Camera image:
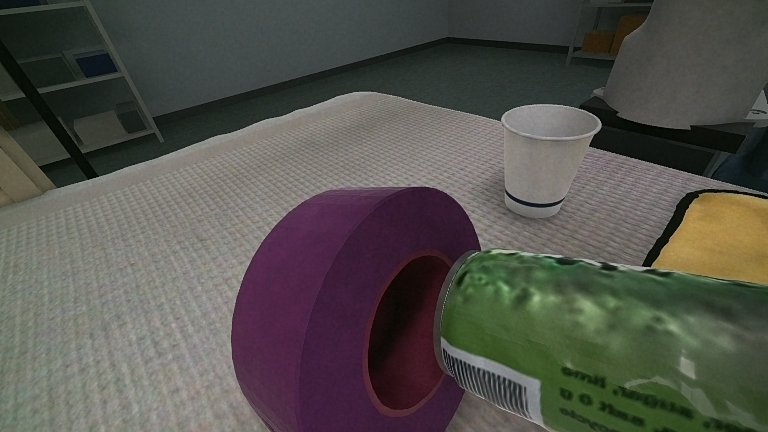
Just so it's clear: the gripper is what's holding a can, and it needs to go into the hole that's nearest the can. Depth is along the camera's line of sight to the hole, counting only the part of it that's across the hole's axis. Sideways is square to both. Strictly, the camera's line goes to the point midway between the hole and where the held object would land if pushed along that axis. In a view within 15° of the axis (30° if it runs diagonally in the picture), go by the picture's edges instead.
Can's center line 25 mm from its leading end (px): (529,329)
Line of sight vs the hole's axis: 57°
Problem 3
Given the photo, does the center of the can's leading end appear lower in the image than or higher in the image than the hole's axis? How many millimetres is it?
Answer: Higher, 13 mm
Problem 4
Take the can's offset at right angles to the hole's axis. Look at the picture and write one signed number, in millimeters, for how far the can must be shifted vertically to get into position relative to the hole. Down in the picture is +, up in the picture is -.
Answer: +13 mm
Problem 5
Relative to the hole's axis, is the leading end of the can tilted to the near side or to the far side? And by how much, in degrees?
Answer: Near side, 1°
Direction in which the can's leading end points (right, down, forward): [-0.74, -0.07, 0.67]
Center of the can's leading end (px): (467,311)
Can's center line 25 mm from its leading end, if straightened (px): (529,328)
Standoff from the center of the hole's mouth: 12 mm
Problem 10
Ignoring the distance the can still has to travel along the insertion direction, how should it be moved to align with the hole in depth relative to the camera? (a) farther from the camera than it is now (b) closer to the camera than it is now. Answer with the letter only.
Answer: b
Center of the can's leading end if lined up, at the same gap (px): (447,339)
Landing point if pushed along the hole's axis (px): (442,304)
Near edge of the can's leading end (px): (437,299)
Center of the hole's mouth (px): (421,330)
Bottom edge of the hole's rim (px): (400,411)
